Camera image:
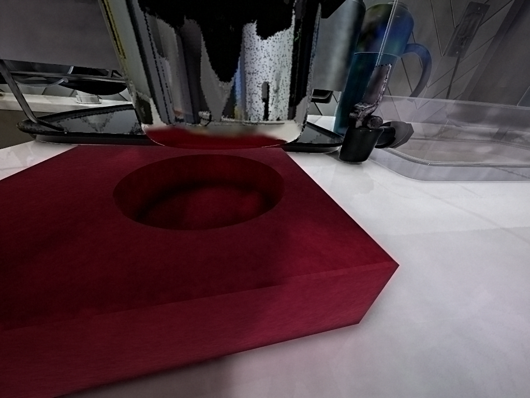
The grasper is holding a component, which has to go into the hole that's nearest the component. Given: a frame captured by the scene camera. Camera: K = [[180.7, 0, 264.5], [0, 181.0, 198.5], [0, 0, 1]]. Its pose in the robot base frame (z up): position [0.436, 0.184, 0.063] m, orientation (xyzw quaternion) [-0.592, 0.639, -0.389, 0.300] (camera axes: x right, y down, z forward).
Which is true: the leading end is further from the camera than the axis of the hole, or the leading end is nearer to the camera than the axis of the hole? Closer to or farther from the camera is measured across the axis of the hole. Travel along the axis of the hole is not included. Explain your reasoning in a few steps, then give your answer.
Leading end at (230, 139), hole at (208, 178)
Gap along the axis ≈ 15.6 mm
Pushed straight in, it lands at (231, 175)
Its miss has a component of 2.3 px further from the camera
Scale that way ≈ 1.0 px/mm
Offset = 2.3 / 1.0 = 2.3 mm
Answer: Further
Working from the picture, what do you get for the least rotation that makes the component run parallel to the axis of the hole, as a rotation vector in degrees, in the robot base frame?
[4, -6, 0]
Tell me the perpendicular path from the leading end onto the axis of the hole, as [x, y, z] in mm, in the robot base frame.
[-3.3, 8.8, 0.0]
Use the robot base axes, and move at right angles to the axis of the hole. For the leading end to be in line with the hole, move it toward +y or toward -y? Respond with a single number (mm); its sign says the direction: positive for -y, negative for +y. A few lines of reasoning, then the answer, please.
Move to the right ≈ -9.1 mm, along [0.11, -0.99, 0.00]
Move further from the camera ≈ -2.3 mm, along [0.99, 0.11, 0.00]
y: -9.1 × -0.99 + -2.3 × 0.11 = 8.8 mm
Answer: -8.8
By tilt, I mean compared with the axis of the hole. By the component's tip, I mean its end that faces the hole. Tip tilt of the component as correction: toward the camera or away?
As correction, the tip should be tilted 7° away from the camera.
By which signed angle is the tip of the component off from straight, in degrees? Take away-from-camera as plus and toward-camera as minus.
-7°
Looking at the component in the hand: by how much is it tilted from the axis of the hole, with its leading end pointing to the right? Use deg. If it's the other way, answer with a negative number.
3
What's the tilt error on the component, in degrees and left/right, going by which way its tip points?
3° right
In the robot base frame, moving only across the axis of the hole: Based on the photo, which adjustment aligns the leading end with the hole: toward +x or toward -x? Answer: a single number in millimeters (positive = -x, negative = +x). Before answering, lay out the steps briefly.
Move to the right ≈ -9.1 mm, along [0.11, -0.99, 0.00]
Move further from the camera ≈ -2.3 mm, along [0.99, 0.11, 0.00]
x: -9.1 × 0.11 + -2.3 × 0.99 = -3.3 mm
Answer: 3.3
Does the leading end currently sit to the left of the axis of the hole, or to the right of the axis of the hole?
Right
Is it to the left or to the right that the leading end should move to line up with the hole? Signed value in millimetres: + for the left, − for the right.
9.1
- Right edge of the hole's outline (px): (281, 176)
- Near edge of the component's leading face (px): (236, 152)
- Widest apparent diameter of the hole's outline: 173 px
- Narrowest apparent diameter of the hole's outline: 75 px
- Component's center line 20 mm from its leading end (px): (225, 77)
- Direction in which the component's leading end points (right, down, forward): [0.00, 0.90, 0.43]
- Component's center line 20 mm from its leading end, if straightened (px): (228, 77)
